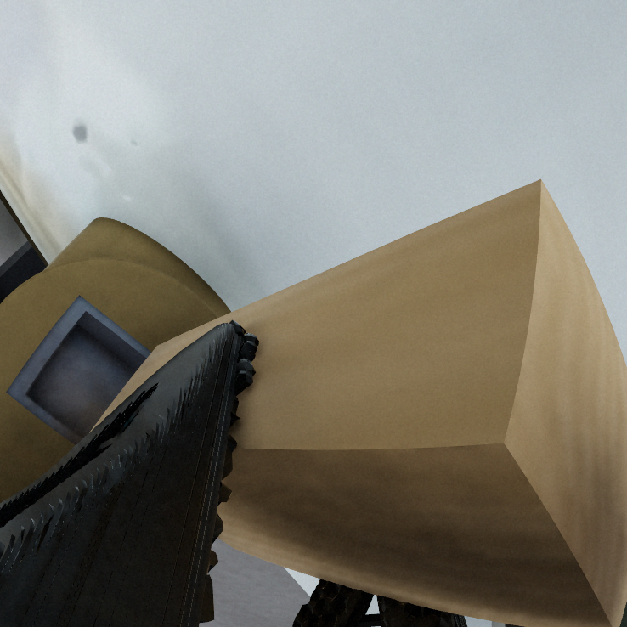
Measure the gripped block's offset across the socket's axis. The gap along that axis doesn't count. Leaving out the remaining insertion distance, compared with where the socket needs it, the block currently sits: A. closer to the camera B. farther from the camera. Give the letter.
B
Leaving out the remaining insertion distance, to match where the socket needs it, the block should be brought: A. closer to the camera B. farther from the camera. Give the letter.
A
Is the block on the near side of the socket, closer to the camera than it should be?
No
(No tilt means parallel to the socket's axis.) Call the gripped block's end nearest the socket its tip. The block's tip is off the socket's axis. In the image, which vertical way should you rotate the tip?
Down
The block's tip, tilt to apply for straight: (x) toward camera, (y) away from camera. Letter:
x
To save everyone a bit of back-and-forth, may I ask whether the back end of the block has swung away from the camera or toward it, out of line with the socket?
Toward
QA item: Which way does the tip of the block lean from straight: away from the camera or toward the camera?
The tip leans 5° away from the camera.
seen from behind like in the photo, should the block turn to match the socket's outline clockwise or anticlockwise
anticlockwise
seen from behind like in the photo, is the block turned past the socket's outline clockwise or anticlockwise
clockwise
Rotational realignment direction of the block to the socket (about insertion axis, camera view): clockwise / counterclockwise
counterclockwise
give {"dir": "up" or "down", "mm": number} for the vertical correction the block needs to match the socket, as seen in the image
{"dir": "up", "mm": 16.8}
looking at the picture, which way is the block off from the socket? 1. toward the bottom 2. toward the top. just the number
1
